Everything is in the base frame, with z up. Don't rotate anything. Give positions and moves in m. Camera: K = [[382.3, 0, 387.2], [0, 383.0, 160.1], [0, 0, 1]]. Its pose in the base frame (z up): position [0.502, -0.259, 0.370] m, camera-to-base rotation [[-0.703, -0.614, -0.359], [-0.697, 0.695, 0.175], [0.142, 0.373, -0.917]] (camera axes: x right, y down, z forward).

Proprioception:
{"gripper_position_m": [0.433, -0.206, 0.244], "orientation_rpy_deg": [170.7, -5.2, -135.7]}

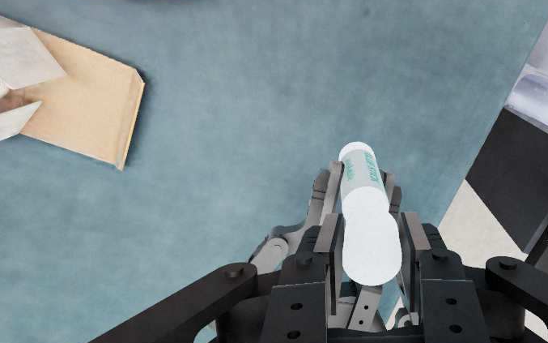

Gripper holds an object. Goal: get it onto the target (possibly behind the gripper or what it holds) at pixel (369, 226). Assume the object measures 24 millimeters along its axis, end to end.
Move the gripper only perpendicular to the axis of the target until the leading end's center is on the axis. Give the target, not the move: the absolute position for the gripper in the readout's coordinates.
[0.435, -0.207, 0.244]
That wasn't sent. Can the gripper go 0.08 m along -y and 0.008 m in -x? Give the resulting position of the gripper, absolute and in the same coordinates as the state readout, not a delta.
[0.425, -0.286, 0.244]
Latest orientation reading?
[170.7, -5.2, -135.7]
